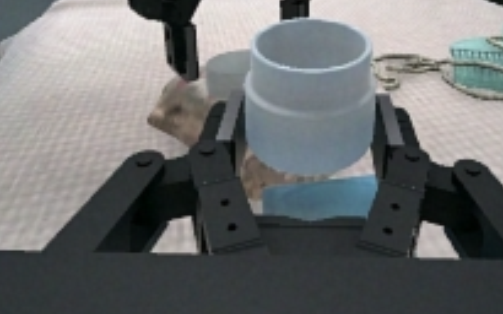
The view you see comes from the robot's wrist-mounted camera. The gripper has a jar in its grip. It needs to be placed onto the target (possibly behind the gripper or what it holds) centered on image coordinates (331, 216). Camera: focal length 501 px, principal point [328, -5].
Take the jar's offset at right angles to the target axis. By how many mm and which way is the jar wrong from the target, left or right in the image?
8 mm left
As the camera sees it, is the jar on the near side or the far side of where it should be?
the far side
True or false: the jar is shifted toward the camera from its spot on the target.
False
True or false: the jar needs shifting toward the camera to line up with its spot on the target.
True
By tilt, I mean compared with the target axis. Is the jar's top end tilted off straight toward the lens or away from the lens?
Toward the lens, 7.8 degrees.
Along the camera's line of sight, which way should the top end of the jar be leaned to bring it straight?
Away from the camera
